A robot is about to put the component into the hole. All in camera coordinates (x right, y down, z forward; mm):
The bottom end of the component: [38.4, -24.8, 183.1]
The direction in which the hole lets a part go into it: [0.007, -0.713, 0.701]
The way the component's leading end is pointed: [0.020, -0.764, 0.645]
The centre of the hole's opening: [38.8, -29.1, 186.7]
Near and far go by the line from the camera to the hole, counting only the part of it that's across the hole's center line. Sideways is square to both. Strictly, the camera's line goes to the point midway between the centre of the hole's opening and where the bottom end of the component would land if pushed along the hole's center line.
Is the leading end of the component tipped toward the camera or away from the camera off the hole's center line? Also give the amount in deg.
toward, 4°
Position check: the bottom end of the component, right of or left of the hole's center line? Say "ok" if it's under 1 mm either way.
ok
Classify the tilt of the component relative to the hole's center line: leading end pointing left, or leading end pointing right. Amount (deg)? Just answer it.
right, 2°
